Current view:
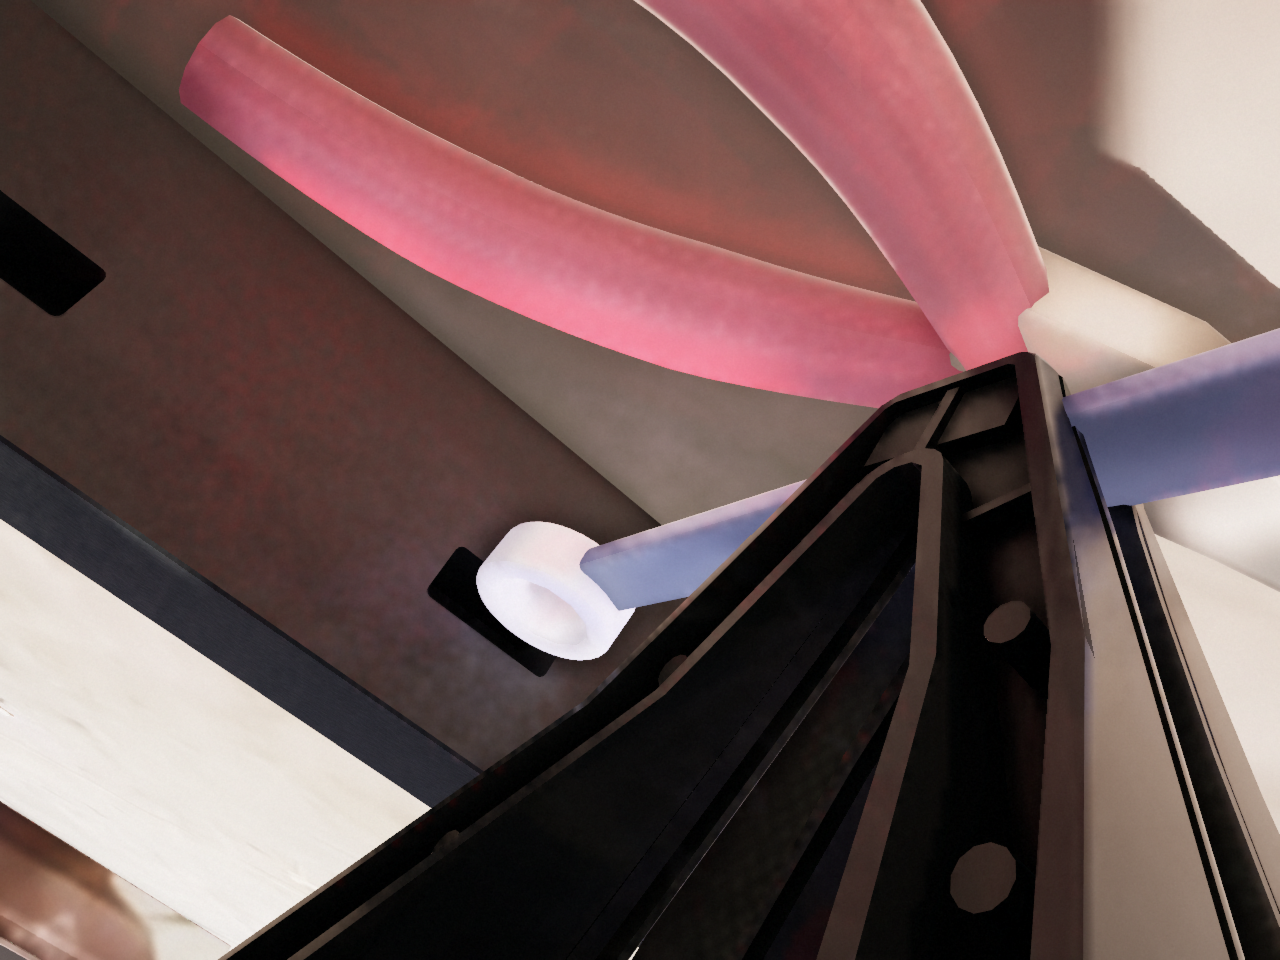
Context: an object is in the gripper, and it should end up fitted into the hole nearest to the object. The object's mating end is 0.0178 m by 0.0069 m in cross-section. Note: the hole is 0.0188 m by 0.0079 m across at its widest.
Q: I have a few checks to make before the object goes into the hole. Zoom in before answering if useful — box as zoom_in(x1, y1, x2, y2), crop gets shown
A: zoom_in(310, 410, 780, 880)
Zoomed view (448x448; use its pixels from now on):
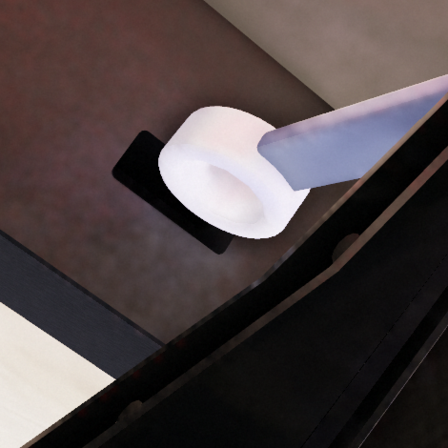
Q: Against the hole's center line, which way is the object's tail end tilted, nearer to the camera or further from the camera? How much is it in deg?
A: 4 deg further
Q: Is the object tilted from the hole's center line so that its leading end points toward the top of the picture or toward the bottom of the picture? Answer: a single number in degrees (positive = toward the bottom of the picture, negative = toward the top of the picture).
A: -4
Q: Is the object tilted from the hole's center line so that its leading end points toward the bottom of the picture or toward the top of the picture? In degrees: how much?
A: 4 deg up
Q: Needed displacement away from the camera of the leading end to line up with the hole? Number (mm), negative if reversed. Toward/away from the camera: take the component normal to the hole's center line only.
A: -0.1
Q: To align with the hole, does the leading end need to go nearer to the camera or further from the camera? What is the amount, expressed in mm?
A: 0.1 mm nearer
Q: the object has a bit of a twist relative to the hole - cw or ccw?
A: cw
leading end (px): (195, 185)
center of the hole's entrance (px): (182, 192)
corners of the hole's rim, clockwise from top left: (141, 125), (249, 209), (222, 258), (109, 174)
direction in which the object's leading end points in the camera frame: [-0.62, 0.23, 0.75]
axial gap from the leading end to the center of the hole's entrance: 3.8 mm
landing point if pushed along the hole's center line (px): (182, 190)
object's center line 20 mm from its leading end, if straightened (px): (276, 152)
